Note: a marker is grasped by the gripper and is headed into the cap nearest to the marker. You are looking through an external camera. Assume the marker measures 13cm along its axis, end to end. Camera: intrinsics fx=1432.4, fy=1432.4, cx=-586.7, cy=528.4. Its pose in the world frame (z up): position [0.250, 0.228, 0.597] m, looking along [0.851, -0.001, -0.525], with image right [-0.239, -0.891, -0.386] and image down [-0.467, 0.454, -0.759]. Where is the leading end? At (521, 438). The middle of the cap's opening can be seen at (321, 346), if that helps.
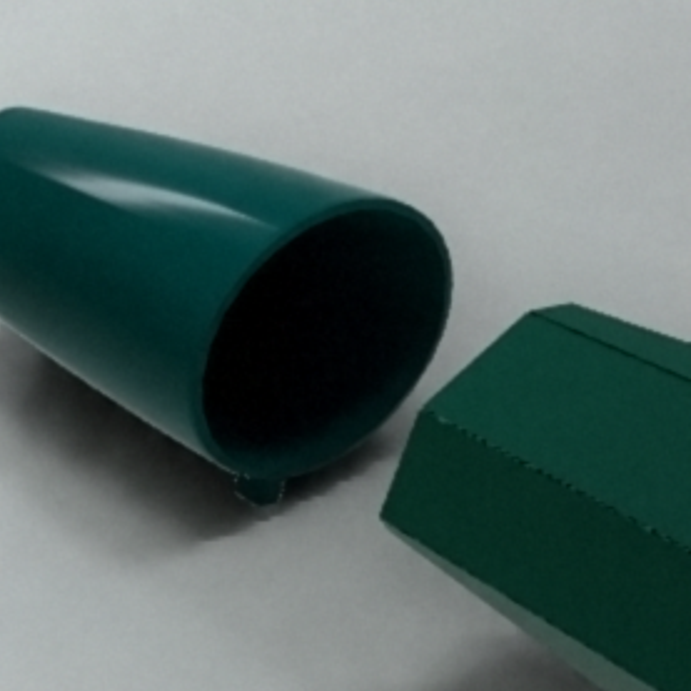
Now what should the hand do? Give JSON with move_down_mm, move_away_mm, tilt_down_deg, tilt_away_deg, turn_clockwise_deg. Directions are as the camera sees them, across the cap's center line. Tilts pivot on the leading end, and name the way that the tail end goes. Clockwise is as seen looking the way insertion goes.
{"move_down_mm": -0.1, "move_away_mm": 6.0, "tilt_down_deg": -2, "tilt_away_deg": -3, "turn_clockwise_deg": 0}

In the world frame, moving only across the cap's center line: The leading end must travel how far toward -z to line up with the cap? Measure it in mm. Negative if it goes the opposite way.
4.3

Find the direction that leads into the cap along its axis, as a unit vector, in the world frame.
[1.00, 0.00, 0.00]

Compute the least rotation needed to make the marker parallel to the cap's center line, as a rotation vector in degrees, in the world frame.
[0, 4, 0]

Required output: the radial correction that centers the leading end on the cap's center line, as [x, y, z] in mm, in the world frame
[0.0, -4.1, -4.3]

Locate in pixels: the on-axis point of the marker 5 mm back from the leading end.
(618, 488)

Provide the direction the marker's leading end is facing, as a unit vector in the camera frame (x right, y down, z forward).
[-0.26, -0.51, 0.82]

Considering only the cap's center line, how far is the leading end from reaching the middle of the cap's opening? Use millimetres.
17.6 mm

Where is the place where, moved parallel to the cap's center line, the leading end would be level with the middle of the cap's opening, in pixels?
(256, 317)

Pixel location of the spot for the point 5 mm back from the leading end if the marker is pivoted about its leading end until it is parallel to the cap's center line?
(619, 483)
